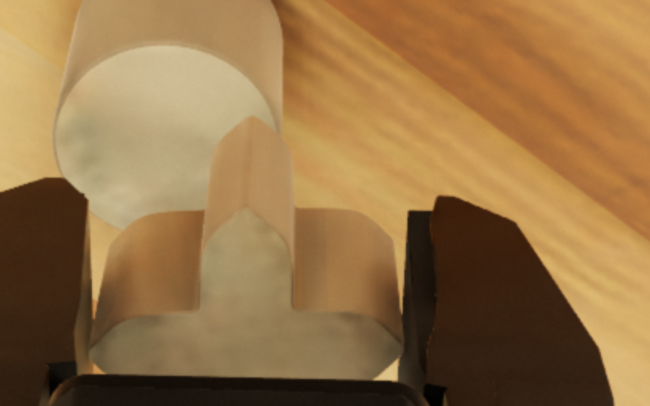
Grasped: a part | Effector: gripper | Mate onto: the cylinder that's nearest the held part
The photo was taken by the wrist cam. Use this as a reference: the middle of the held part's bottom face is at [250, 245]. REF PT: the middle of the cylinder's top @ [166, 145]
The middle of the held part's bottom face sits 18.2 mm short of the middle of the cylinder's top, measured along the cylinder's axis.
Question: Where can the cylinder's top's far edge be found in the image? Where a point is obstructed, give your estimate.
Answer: [160, 243]
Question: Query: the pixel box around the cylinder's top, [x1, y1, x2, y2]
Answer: [51, 41, 282, 244]
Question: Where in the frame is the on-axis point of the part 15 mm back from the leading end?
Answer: [247, 308]
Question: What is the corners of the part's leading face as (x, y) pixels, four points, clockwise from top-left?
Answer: [102, 248], [251, 108], [400, 243], [249, 374]
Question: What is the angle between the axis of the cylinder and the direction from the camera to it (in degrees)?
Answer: 30°
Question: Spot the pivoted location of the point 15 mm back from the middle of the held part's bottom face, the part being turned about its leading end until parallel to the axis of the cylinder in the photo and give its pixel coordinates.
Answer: [248, 318]
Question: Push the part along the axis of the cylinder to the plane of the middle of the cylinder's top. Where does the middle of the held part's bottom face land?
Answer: [253, 168]
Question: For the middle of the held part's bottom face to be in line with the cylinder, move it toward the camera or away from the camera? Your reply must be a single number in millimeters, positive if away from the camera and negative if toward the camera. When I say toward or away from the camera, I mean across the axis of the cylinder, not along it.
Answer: -2
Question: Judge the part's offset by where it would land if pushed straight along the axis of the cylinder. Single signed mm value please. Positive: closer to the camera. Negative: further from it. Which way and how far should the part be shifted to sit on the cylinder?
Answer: 2
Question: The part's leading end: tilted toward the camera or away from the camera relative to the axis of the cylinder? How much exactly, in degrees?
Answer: Away, 5°
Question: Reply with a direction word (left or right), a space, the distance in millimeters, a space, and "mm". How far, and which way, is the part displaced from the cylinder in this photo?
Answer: right 11 mm
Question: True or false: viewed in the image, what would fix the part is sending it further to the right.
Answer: False
